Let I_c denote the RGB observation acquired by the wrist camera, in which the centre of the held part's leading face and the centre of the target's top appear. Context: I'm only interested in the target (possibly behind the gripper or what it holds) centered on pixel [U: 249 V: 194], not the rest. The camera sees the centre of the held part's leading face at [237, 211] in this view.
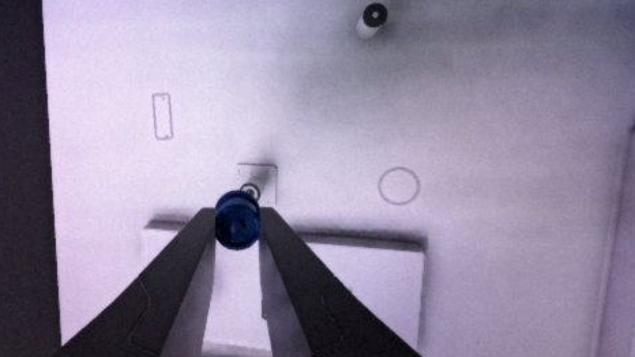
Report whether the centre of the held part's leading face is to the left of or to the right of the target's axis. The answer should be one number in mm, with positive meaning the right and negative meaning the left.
0
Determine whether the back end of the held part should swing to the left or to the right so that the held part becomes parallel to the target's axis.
left
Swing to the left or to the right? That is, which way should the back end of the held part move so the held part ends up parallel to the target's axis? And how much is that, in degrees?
left, 12.3 degrees
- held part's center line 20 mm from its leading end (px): [237, 234]
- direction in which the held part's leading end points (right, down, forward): [-0.03, -0.11, 0.99]
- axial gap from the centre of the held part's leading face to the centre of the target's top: 20 mm
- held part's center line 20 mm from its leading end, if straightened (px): [221, 234]
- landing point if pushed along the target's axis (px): [248, 195]
